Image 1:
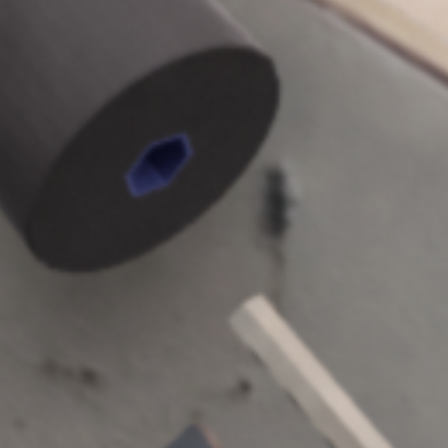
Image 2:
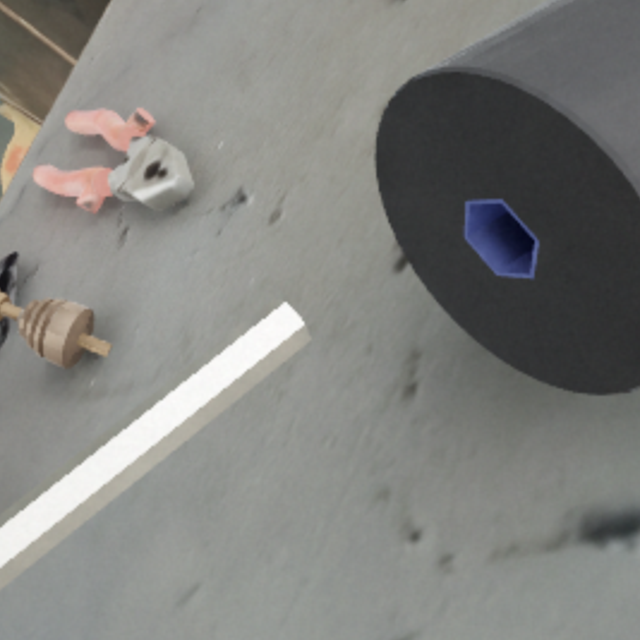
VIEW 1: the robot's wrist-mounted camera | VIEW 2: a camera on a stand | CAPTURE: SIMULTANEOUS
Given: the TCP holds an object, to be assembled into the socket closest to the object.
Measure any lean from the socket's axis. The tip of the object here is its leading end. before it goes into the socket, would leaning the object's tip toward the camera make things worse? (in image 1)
yes

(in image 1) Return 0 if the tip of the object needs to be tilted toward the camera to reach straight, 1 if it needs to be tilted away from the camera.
1

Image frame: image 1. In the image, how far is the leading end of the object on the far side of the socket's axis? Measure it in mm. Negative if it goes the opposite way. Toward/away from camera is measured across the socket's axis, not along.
-4

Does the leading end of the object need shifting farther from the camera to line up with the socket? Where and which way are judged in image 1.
Yes

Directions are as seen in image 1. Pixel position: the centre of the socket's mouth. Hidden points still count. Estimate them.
(159, 165)

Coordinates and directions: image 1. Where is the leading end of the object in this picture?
(244, 309)

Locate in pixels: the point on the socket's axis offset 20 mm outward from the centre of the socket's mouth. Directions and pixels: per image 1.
(231, 250)

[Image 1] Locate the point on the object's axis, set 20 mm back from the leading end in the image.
(330, 410)

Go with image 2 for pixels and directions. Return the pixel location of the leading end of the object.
(293, 318)

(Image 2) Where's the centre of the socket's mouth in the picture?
(499, 238)

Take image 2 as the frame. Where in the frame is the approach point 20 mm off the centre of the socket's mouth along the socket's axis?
(383, 313)

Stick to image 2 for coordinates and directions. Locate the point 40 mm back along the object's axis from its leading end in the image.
(47, 517)

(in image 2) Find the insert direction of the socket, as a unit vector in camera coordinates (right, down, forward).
[0.85, -0.49, 0.20]

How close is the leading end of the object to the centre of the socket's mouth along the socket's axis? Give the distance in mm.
30 mm

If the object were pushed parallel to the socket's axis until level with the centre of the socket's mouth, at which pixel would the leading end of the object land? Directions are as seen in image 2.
(471, 206)

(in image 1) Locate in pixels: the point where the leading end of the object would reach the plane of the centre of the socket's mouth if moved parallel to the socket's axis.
(131, 174)
